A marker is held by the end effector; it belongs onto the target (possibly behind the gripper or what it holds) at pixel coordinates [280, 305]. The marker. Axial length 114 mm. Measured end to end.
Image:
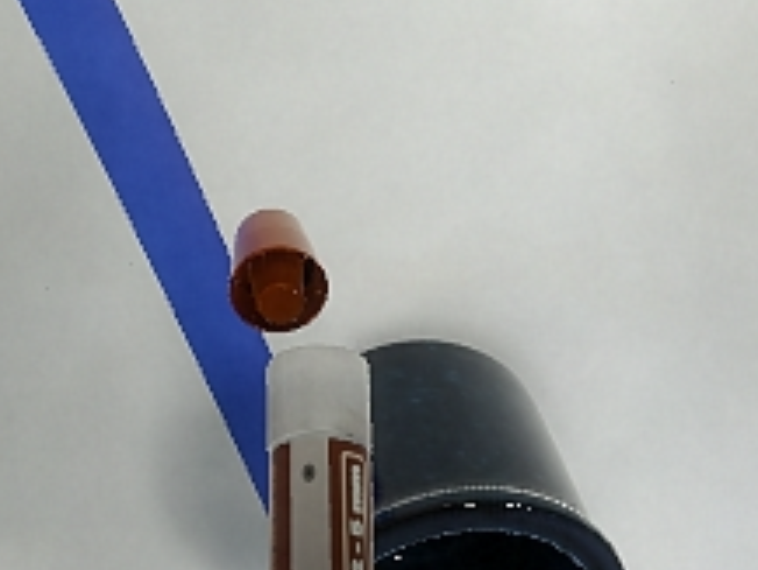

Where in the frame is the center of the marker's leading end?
[317, 366]

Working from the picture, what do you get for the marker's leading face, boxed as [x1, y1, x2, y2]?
[267, 343, 367, 387]

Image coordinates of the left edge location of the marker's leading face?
[267, 368]

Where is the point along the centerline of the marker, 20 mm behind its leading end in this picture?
[320, 472]

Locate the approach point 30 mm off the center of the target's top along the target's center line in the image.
[294, 395]

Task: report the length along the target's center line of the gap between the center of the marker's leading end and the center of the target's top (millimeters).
11.3

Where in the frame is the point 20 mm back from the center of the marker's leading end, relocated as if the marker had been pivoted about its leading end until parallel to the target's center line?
[329, 431]

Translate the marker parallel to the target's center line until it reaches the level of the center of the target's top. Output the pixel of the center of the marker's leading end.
[311, 334]

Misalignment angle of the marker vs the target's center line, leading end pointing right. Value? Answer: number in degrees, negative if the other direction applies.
7

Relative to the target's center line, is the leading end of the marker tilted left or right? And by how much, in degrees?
7° right

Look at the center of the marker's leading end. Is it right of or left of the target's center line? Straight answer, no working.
right

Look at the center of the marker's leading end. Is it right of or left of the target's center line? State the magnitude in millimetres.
4.6 mm right

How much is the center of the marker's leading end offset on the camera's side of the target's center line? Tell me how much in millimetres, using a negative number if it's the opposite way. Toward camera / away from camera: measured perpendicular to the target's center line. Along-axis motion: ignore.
-7.2

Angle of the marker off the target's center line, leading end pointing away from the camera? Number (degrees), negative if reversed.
-32

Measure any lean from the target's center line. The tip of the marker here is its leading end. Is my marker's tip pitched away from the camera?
No.
